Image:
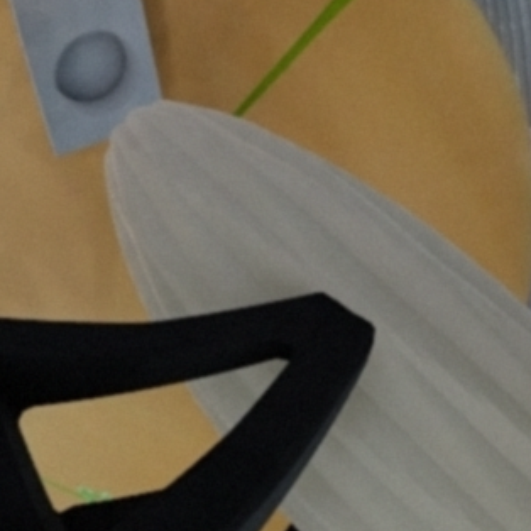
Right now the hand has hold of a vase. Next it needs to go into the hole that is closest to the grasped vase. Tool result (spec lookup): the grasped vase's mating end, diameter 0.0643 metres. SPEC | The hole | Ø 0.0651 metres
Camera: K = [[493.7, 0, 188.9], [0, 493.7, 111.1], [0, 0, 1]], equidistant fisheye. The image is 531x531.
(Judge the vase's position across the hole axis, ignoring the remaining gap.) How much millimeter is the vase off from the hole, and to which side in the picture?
7.3 mm to the left
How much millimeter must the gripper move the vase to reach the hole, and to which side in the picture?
7.3 mm to the right
